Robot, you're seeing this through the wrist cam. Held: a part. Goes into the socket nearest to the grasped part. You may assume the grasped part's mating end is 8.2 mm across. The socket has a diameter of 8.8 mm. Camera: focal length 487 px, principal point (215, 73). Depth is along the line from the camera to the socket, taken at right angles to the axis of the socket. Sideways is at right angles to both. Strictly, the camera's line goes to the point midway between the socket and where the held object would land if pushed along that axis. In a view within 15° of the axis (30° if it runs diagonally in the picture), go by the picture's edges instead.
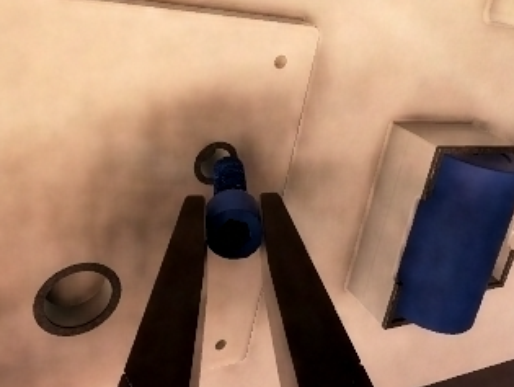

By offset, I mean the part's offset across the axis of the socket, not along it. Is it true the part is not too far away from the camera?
No
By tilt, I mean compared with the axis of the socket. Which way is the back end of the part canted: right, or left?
It's canted left.
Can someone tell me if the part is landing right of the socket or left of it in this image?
It's landing right of it.
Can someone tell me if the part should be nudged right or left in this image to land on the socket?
It should be nudged left.
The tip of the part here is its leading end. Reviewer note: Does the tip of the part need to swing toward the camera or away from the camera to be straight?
The tip needs to swing 14° toward the camera.
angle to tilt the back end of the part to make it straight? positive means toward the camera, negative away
-14°
